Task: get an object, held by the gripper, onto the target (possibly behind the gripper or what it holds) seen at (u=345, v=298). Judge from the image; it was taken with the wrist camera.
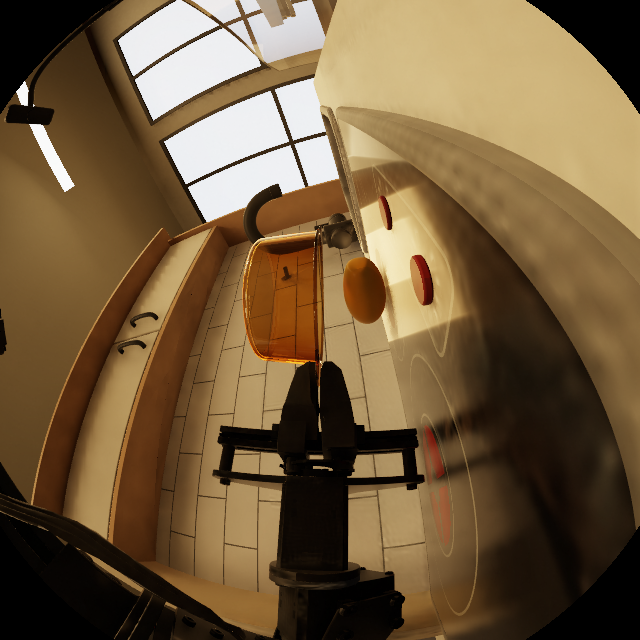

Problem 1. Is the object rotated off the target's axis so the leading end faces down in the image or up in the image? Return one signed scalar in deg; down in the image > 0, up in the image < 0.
12
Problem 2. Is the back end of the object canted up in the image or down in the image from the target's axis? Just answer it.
Up
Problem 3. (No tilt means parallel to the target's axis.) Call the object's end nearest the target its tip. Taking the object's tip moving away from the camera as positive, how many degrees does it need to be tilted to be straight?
-6°
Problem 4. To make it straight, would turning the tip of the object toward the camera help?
Yes
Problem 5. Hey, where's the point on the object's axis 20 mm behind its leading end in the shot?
(289, 298)
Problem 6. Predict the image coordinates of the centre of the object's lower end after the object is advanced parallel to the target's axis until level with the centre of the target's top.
(343, 293)
